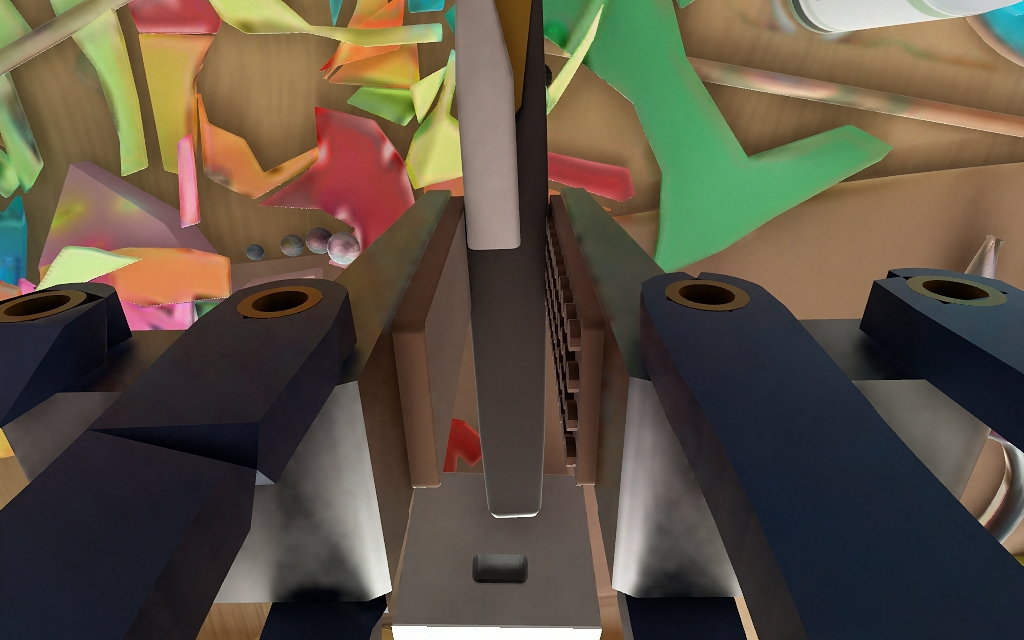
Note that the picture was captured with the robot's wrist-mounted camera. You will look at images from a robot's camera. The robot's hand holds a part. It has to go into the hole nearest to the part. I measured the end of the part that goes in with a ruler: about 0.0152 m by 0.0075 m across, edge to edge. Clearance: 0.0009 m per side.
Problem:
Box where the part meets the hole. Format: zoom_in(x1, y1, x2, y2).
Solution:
zoom_in(380, 300, 720, 640)
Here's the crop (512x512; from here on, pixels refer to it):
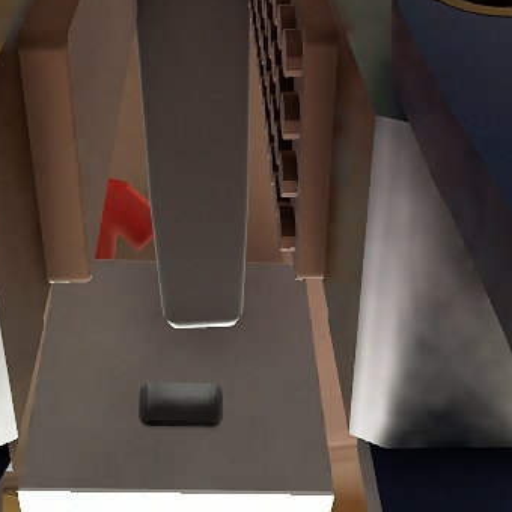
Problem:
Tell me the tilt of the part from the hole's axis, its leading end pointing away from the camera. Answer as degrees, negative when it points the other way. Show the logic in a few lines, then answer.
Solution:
If it were straight, the part would be seen about 36° from end-on
It's seen about 30° from end-on
Its back end leans 36 - 30 = 6° nearer to the camera, so its leading end points further from the camera
Answer: 6
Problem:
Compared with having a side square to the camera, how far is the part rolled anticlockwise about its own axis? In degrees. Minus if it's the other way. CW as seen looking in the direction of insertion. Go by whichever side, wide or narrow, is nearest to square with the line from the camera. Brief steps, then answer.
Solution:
Across its leading end, its midline runs from (167, 313) to (238, 311)
Square to the camera, that would run from (167, 313) to (238, 311)
So it's rolled about 0°
Answer: 0
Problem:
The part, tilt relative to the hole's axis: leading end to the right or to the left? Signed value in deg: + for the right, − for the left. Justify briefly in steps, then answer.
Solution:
Leading end at (202, 312)
50 mm back along its center line: (197, 138)
If it were straight, that would be at (215, 113)
The difference has a component of 16.7 px to the left
At about 6.55 px/mm, that's 16.7 / 6.55 = 2.5 mm
Its back end leans asin(2.5 / 50) = 3° that way, so its leading end points to the right
Answer: 3
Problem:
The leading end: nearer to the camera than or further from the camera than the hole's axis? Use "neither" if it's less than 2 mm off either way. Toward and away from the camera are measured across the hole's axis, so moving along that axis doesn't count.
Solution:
Further
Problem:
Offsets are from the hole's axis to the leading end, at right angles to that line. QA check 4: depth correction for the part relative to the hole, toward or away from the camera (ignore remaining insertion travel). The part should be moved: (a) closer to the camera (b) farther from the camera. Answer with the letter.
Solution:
a
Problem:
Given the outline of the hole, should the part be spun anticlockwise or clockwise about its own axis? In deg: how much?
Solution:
Clockwise, 1 deg
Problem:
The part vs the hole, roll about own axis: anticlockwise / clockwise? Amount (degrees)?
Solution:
Anticlockwise, 1 deg
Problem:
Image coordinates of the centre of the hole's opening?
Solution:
(181, 404)
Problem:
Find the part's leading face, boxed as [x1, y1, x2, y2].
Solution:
[167, 295, 238, 329]
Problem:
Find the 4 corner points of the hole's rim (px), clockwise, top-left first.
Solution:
(140, 381), (222, 383), (223, 427), (137, 425)
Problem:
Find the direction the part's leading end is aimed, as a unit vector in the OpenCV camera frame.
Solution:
[0.02, 0.75, 0.66]
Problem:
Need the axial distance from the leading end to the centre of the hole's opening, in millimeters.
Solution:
24.7 mm
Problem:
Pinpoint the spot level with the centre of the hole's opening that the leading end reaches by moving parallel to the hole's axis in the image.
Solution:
(198, 385)
